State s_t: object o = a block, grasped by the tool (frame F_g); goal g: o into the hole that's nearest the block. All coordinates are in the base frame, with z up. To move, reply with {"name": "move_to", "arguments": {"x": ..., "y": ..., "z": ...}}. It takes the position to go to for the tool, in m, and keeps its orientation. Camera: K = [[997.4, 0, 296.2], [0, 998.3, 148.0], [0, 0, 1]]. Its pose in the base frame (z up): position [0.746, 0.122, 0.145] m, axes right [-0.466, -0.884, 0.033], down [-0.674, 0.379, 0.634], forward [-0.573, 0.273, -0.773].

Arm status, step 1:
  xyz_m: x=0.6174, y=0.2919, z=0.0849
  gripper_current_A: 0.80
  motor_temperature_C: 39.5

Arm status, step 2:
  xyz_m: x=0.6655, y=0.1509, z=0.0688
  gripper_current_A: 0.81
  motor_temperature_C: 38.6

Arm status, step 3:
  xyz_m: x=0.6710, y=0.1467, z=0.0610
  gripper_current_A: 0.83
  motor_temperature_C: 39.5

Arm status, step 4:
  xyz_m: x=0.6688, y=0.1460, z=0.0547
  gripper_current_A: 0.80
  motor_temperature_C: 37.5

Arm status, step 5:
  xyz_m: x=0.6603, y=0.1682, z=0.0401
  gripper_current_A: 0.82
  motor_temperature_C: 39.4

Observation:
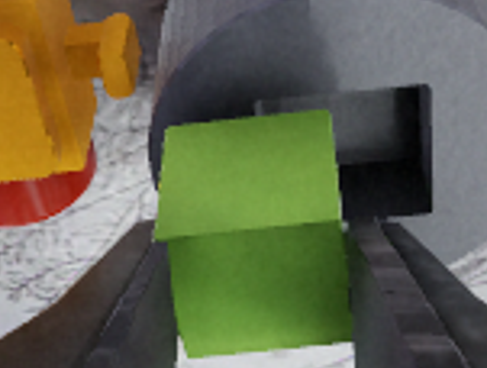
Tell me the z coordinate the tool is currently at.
0.0401 m

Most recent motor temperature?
39.4 C

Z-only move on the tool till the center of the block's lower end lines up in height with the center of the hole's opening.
{"name": "move_to", "arguments": {"x": 0.6603, "y": 0.1682, "z": 0.0357}}

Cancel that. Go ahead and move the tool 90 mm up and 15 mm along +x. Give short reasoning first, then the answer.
Now at x=0.6603, y=0.1682, z=0.0401
Move by x=0.0150, y=0.0000, z=0.0900
x: 0.6603 + 0.0150 = 0.6753
y: 0.1682 + 0.0000 = 0.1682
z: 0.0401 + 0.0900 = 0.1301
=> {"name": "move_to", "arguments": {"x": 0.6753, "y": 0.1682, "z": 0.1301}}
